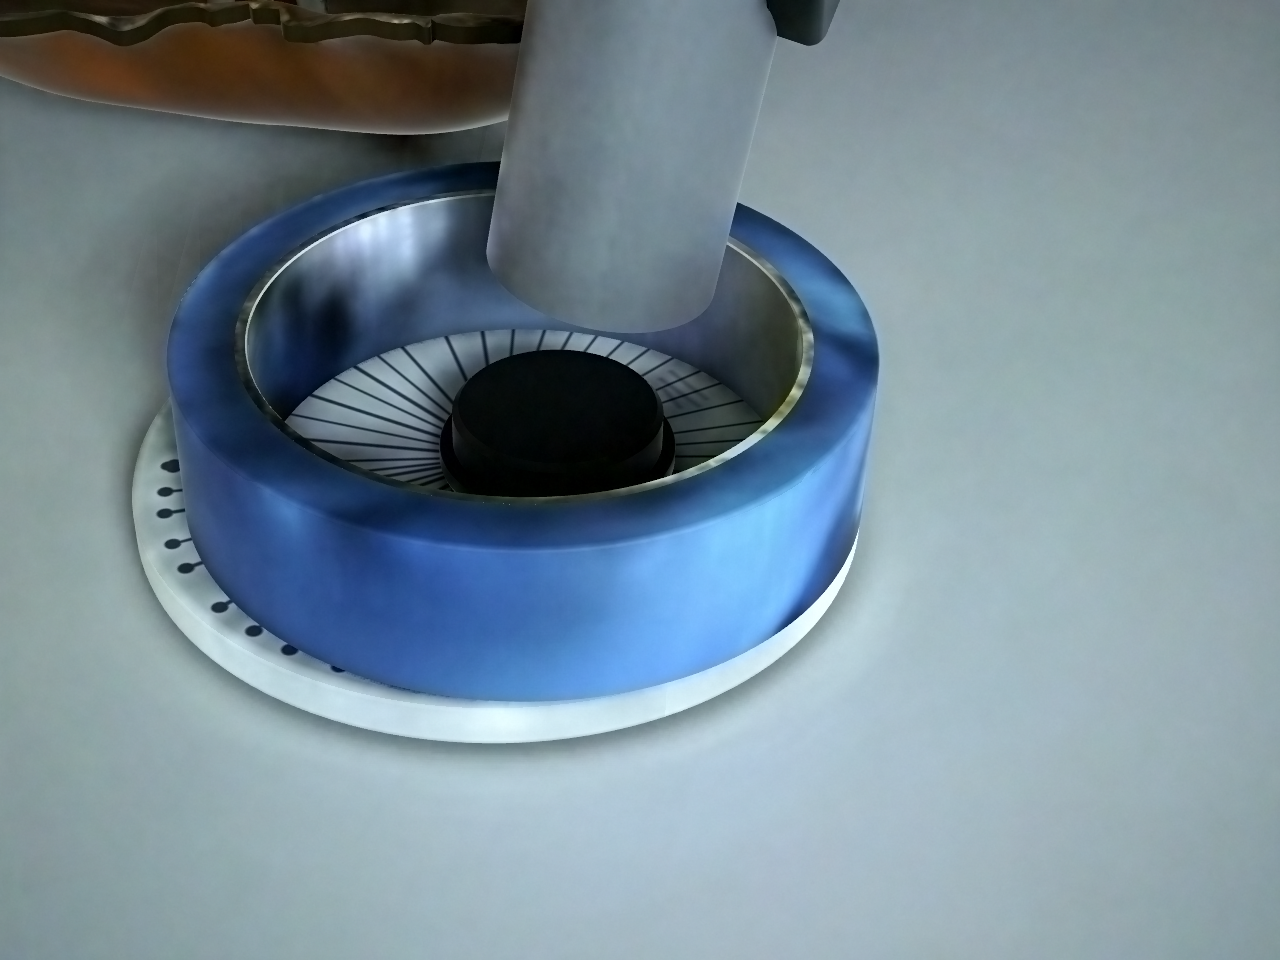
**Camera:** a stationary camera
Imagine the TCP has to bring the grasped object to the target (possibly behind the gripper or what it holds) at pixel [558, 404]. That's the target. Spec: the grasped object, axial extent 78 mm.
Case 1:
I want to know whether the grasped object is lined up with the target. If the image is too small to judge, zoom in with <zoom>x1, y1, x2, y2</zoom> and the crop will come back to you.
<zoom>220, 0, 910, 690</zoom>
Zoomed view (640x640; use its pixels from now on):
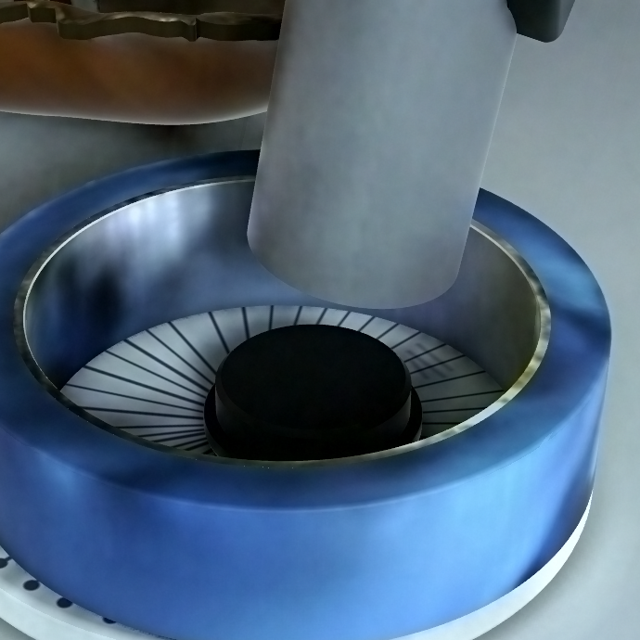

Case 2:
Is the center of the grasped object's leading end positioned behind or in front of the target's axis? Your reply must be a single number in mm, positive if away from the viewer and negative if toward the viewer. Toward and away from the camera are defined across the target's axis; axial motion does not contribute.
4.0

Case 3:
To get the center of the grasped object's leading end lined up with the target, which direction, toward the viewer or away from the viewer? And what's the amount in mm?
4.0 mm toward

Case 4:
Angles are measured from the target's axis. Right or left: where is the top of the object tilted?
right

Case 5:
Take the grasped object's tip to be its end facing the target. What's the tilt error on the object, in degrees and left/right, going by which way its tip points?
9° left
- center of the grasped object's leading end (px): (353, 247)
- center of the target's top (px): (313, 374)
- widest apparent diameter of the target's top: 199 px
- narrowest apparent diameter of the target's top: 113 px
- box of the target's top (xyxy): [214, 320, 412, 434]
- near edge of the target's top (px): (311, 434)
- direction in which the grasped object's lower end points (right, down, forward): [-0.19, 0.78, 0.60]
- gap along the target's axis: 20.0 mm
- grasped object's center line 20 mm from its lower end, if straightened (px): (356, 123)
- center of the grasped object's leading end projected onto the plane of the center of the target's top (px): (351, 360)
